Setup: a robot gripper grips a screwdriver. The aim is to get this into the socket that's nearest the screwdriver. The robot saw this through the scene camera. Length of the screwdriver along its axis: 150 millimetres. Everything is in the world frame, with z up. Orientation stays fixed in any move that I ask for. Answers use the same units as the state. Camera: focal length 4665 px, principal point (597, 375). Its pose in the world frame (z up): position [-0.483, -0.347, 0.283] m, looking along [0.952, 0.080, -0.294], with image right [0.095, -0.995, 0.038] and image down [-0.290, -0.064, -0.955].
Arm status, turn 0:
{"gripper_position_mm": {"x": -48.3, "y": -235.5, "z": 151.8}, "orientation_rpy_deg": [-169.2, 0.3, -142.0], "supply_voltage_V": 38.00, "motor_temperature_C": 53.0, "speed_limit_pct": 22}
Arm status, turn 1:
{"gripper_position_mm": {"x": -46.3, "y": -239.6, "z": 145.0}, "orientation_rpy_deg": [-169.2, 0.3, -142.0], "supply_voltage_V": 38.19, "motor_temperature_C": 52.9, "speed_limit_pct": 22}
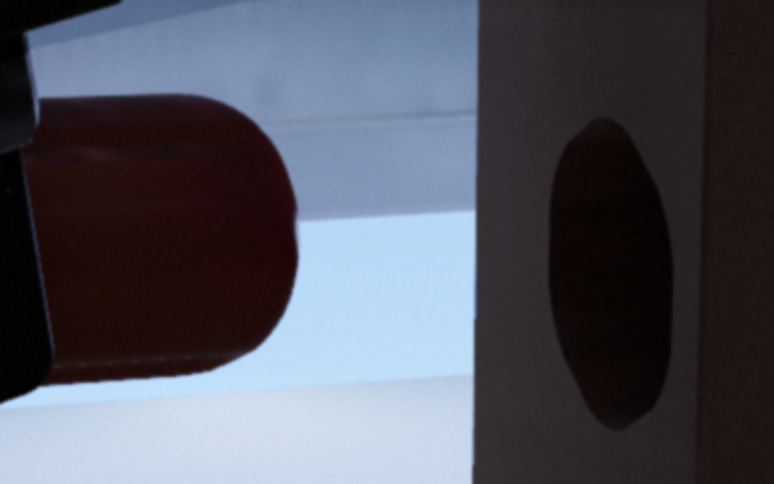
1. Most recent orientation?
[-169.2, 0.3, -142.0]
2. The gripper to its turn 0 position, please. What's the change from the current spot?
{"x": -2.0, "y": 4.1, "z": 6.8}
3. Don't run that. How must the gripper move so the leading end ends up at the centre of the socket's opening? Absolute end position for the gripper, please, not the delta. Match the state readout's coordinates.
{"x": -28.1, "y": -274.5, "z": 137.4}
